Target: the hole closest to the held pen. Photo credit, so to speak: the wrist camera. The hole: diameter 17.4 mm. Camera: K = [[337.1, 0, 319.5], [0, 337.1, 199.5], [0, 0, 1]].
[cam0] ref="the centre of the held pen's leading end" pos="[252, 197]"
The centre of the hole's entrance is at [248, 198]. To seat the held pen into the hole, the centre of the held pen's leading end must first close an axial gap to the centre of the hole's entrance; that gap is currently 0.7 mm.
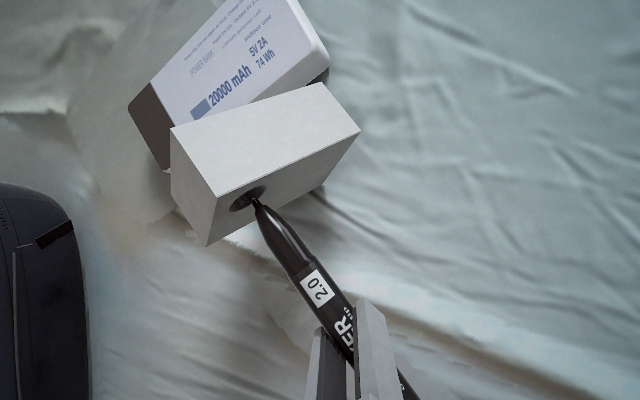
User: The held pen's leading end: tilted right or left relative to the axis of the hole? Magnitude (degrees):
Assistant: Left, 0.7°
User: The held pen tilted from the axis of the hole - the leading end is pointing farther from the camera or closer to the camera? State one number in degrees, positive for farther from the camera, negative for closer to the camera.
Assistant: -0.2
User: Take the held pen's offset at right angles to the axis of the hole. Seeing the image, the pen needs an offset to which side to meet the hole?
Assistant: The left
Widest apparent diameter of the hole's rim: 39 px
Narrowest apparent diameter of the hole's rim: 12 px
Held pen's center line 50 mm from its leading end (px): [318, 289]
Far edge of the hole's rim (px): [251, 203]
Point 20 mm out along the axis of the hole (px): [273, 234]
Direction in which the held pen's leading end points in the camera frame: [-0.60, -0.78, 0.18]
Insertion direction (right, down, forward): [-0.59, -0.79, 0.18]
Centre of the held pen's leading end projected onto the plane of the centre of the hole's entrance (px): [251, 196]
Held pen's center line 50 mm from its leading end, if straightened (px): [317, 290]
